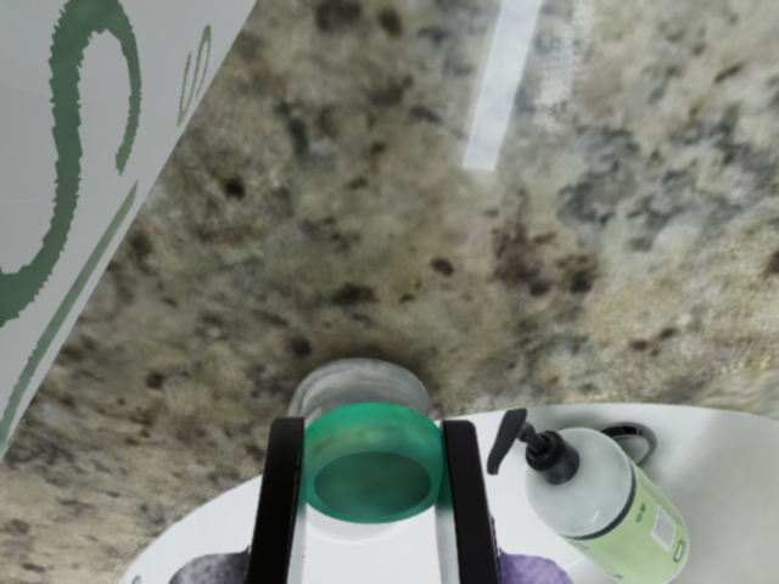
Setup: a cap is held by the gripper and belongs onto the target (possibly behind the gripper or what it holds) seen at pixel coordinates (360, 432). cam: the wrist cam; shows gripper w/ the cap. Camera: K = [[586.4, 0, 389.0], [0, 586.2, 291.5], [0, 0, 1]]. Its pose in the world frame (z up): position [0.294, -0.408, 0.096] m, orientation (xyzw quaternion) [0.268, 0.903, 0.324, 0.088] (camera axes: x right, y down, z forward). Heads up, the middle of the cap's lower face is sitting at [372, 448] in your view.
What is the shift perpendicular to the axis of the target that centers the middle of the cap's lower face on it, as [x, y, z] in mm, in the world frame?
[3.4, 0.0, 0.0]
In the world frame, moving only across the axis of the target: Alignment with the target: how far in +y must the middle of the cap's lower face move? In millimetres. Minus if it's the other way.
0.0
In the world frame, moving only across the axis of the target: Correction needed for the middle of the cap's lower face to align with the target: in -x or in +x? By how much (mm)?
3.4 mm +x
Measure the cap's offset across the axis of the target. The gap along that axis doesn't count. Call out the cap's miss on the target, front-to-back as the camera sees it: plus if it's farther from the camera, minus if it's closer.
-1.9 mm
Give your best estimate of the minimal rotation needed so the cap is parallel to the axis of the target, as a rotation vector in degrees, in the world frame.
[1, 0, 0]
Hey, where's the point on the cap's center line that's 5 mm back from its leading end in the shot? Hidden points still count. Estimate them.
[372, 468]
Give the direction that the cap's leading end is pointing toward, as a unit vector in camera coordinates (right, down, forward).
[-0.03, -0.64, 0.77]
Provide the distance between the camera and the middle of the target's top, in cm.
13.4 cm
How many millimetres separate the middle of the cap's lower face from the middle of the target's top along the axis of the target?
5.5 mm
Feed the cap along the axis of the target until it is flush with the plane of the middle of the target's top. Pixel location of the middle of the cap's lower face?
[372, 427]
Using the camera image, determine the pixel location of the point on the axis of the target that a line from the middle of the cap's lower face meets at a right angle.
[359, 453]
